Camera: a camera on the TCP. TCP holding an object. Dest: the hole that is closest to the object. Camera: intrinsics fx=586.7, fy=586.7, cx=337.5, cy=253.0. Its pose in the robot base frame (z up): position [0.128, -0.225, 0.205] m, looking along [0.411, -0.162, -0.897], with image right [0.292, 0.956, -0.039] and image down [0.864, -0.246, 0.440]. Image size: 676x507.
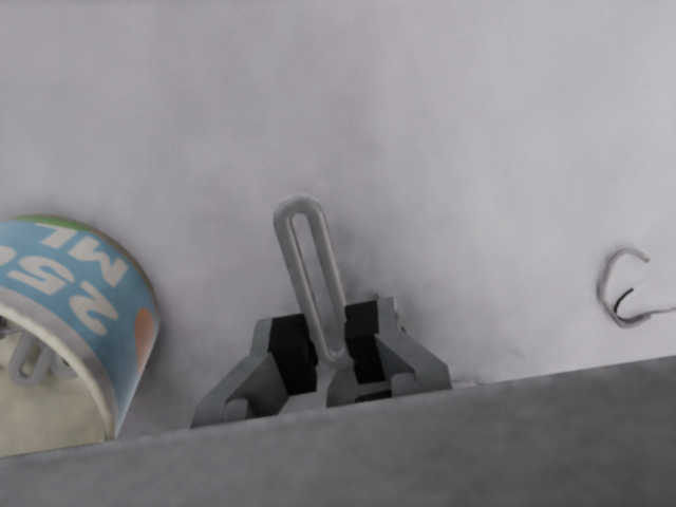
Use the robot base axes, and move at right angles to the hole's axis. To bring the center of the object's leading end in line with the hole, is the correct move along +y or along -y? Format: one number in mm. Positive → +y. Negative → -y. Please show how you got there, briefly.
Move right ≈ 7.6 mm, along [0.00, 0.98, -0.22]
Move to the far side ≈ -10.5 mm, along [0.00, -0.22, -0.98]
y: 7.6 × 0.98 + -10.5 × -0.22 = 9.8 mm
So: 9.8
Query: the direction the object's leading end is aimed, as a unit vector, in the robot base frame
[0.99, -0.07, -0.08]
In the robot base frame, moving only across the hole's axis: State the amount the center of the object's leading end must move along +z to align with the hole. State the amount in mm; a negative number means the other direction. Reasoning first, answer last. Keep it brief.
Move right ≈ 7.6 mm, along [0.00, 0.98, -0.22]
Move to the far side ≈ -10.5 mm, along [0.00, -0.22, -0.98]
z: 7.6 × -0.22 + -10.5 × -0.98 = 8.6 mm
So: 8.6
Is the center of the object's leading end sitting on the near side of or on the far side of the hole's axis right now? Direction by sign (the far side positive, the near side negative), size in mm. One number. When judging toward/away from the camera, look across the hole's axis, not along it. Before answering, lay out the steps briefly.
Leading end at (342, 366), hole at (379, 397)
Gap along the axis ≈ 7.9 mm
Pushed straight in, it lands at (349, 385)
Its miss has a component of 21.2 px to the far side
Scale that way ≈ 2.02 px/mm
Offset = 21.2 / 2.02 = 10.5 mm
So: 10.5
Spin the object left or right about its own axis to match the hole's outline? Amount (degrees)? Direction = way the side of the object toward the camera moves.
10° left
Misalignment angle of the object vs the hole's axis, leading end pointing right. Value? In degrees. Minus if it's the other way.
-3
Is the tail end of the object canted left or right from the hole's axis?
Right
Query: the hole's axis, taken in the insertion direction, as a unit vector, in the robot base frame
[1.00, 0.00, 0.00]
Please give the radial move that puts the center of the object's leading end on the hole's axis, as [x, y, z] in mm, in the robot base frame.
[0.0, 9.7, 8.6]
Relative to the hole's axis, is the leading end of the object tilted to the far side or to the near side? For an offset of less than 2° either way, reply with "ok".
Far side
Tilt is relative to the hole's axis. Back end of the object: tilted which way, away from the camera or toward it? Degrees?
Toward the camera, 5°
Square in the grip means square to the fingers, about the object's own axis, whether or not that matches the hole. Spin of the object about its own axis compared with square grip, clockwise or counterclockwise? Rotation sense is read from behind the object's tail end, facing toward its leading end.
Counterclockwise
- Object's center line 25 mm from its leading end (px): (323, 302)
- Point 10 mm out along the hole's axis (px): (370, 371)
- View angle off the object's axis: 50°
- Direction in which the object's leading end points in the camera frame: [0.22, 0.84, 0.49]
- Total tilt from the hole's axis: 6°
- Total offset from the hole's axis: 12.9 mm
